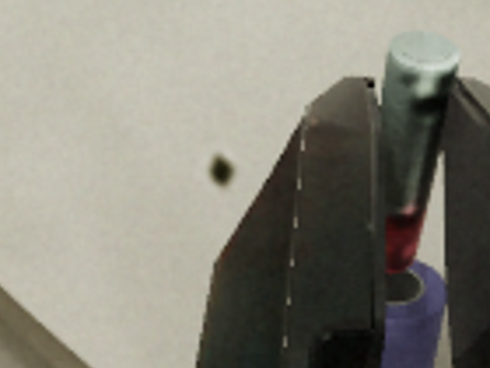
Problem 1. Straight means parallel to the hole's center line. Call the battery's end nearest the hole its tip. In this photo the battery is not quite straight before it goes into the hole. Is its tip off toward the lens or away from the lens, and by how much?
Away from the lens, 17°
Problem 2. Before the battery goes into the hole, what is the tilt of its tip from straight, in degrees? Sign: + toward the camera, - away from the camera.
-17°
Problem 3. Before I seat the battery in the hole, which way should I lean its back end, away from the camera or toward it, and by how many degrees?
Away from the camera, by 17 degrees.
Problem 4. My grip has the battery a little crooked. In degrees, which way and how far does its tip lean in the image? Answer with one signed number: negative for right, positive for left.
2°
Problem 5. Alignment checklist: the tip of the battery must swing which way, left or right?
right
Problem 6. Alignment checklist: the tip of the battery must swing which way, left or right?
right
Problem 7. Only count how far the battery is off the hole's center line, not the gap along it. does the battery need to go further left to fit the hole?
no
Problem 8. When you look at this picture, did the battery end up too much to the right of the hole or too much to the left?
left
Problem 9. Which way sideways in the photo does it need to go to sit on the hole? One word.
right
